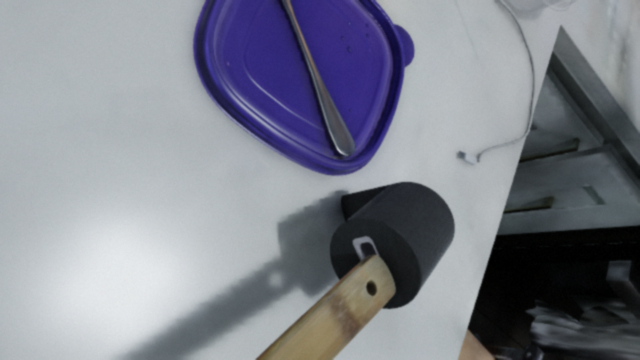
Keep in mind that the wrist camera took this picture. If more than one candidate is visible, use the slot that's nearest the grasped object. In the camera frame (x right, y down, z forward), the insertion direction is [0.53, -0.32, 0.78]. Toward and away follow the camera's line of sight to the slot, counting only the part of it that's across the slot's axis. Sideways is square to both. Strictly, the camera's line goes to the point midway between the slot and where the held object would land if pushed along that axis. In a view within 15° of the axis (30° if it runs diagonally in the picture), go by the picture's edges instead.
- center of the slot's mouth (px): (372, 264)
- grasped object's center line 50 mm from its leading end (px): (330, 323)
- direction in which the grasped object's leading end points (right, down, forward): [0.62, -0.35, 0.70]
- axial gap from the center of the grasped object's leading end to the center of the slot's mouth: 0.6 mm
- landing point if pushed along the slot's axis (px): (385, 269)
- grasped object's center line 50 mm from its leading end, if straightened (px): (339, 323)
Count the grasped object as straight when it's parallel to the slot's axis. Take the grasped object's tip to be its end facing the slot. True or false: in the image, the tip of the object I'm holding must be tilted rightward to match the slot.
False
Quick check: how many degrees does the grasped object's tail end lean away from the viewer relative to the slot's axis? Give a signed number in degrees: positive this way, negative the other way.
6
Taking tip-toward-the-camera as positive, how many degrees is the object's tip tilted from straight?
6 degrees
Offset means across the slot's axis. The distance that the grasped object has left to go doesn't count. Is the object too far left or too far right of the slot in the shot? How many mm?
Right, 7.0 mm
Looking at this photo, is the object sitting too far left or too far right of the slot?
It's sitting too far right.
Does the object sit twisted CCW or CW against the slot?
It sits twisted 5° CCW.
